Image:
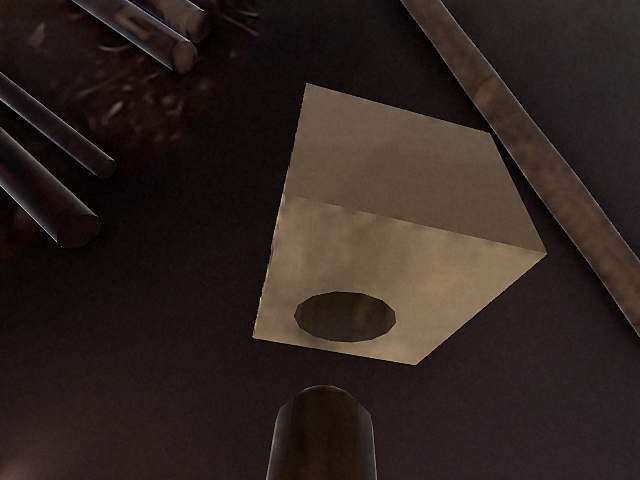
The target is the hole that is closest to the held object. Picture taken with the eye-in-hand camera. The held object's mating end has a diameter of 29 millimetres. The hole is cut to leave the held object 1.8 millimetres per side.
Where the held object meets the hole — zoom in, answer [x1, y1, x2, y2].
[180, 200, 460, 480]
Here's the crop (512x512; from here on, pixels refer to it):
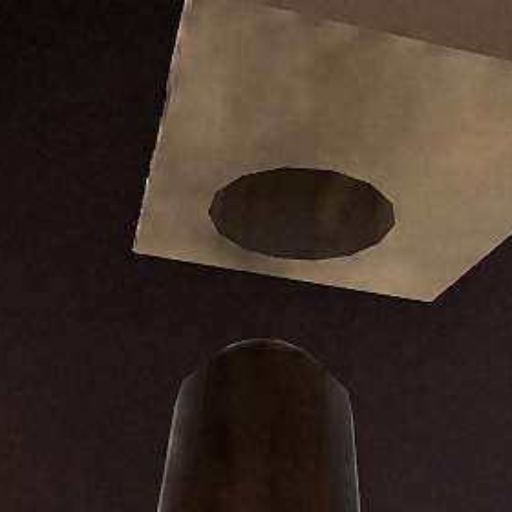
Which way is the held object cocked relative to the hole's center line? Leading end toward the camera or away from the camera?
away
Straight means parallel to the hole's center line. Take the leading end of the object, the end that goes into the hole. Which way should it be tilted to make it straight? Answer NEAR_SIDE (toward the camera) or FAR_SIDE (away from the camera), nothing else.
NEAR_SIDE
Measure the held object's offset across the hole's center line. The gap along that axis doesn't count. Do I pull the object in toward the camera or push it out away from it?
Pull it in toward the camera, 16 mm.
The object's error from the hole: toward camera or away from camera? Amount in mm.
Away from camera, 16 mm.
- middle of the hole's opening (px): [301, 218]
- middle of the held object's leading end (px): [264, 378]
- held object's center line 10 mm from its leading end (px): [262, 434]
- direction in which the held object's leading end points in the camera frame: [0.05, -0.46, 0.89]
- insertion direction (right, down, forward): [0.06, -0.74, 0.66]
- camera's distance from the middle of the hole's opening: 11.4 cm
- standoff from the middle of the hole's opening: 2.2 cm
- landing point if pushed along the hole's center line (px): [271, 259]
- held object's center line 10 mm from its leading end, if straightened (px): [261, 444]
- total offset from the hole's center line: 1.7 cm
